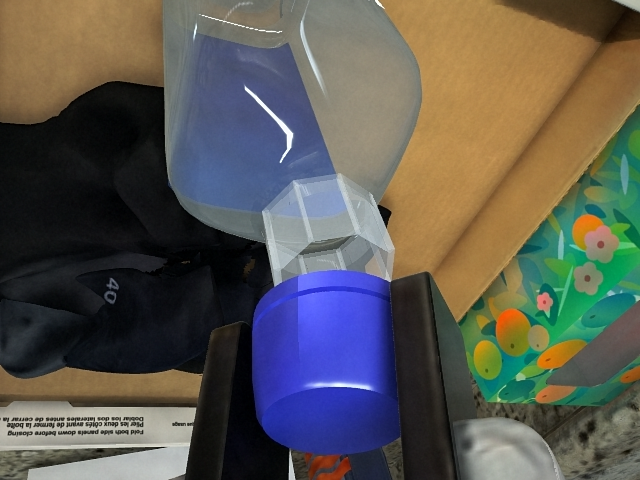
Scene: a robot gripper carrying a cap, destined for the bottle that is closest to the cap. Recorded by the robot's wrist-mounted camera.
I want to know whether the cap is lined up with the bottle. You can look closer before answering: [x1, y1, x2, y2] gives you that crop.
[120, 200, 400, 480]
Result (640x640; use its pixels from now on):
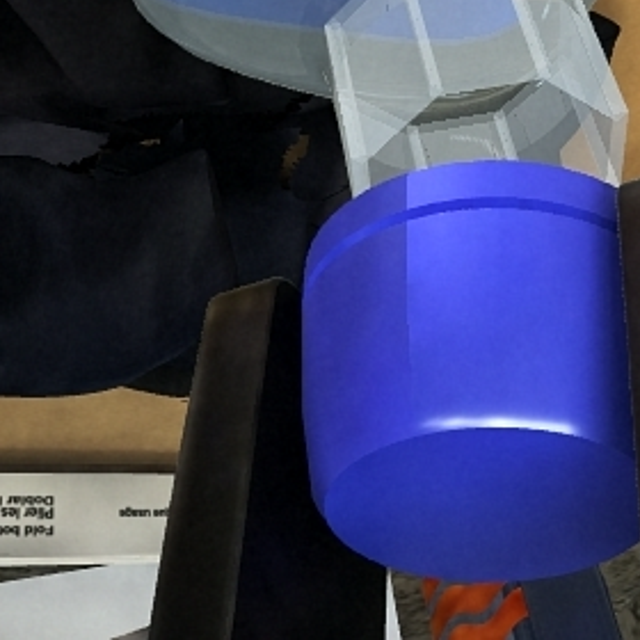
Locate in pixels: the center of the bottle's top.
(491, 173)
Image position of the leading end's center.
(489, 272)
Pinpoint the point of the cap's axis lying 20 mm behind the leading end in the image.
(493, 492)
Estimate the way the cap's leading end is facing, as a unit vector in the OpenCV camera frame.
[0.00, -0.72, 0.69]
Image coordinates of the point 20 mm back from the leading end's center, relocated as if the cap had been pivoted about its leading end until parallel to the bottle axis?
(547, 485)
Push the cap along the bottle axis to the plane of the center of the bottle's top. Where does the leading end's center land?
(470, 205)
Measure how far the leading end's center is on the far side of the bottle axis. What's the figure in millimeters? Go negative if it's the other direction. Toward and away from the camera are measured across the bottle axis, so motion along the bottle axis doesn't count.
3.5
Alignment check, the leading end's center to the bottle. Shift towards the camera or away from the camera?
Towards
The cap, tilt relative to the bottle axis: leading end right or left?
Right
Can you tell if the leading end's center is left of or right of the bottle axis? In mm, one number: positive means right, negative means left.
-2.5
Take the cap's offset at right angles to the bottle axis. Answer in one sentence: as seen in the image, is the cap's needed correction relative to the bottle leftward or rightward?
Its needed correction is rightward.
